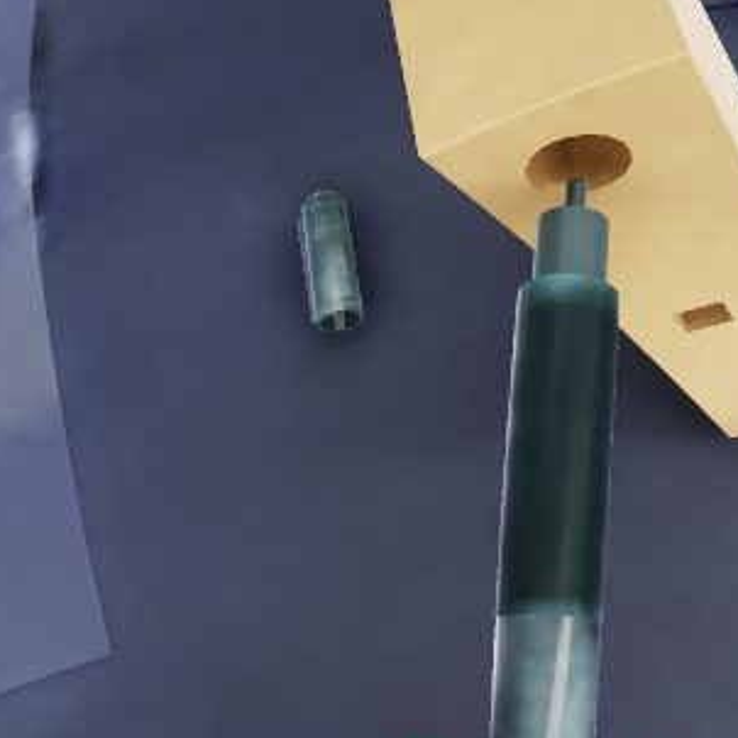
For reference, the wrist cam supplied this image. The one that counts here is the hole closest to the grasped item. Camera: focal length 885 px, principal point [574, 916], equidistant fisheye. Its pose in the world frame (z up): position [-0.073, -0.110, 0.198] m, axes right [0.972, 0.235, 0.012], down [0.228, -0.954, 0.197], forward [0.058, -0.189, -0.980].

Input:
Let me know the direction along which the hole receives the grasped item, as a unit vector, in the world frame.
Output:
[-0.41, 0.91, 0.00]

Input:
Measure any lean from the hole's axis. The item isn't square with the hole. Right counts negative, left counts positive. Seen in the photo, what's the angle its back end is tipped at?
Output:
13.8°

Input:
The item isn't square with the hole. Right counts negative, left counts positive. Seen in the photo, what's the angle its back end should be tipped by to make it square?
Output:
-13.8°

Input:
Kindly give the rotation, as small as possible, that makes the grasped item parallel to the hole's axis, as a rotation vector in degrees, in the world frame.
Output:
[-1, 0, 14]

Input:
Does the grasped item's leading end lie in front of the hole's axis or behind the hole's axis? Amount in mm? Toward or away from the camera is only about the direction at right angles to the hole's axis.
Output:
2 mm behind

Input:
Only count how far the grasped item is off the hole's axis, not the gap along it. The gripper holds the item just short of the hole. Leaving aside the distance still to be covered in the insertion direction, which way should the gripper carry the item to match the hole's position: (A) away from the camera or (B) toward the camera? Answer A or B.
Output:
B

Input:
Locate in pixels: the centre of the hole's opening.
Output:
[579, 165]

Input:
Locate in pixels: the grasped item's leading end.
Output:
[576, 179]

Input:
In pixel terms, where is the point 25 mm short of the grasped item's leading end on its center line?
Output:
[561, 401]

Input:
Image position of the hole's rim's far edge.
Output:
[586, 192]

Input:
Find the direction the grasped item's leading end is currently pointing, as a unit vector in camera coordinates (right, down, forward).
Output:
[0.05, -0.97, -0.22]

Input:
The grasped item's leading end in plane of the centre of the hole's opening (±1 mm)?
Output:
Yes

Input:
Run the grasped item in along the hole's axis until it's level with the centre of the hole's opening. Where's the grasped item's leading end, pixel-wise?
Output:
[576, 176]
